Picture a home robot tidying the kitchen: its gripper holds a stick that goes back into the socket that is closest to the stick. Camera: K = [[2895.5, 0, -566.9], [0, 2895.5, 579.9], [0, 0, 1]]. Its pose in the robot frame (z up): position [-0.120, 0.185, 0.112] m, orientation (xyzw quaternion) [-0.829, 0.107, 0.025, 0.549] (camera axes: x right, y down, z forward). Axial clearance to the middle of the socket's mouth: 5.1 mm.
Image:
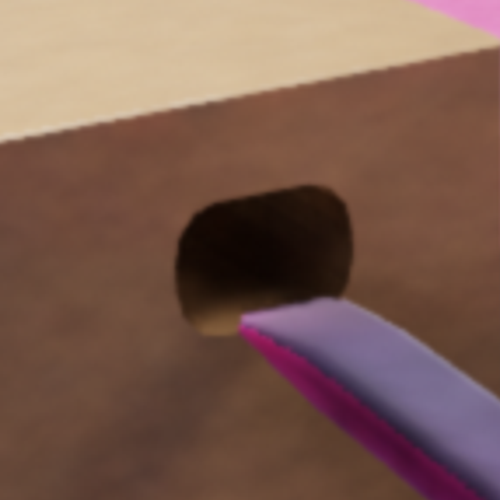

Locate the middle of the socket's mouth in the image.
(264, 260)
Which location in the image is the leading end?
(285, 311)
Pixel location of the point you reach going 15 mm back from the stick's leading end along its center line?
(390, 392)
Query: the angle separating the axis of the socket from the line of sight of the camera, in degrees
29.2
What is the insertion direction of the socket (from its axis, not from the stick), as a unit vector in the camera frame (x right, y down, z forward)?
[-0.15, -0.37, 0.91]
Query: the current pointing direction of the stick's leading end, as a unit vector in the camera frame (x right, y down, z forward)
[-0.15, -0.40, 0.90]
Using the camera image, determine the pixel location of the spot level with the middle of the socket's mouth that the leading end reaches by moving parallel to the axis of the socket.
(253, 289)
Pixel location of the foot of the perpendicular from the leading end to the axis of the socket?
(297, 282)
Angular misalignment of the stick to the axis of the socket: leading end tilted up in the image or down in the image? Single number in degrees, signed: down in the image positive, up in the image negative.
-1.8
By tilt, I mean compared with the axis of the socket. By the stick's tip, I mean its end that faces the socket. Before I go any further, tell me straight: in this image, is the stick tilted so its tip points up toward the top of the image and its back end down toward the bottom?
Yes
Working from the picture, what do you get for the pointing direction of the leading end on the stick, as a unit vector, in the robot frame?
[0.00, 1.00, 0.03]
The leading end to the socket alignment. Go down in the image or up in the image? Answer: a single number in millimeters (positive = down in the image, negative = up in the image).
-1.9
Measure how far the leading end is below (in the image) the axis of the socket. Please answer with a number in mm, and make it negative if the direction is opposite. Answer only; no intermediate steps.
1.9
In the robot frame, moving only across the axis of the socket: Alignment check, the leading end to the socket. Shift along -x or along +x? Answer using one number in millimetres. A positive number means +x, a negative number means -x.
0.9
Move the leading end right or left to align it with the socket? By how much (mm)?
0.6 mm right
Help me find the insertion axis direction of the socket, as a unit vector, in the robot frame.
[0.00, 1.00, 0.00]
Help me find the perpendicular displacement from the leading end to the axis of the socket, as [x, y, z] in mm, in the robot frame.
[0.9, 0.0, 1.8]
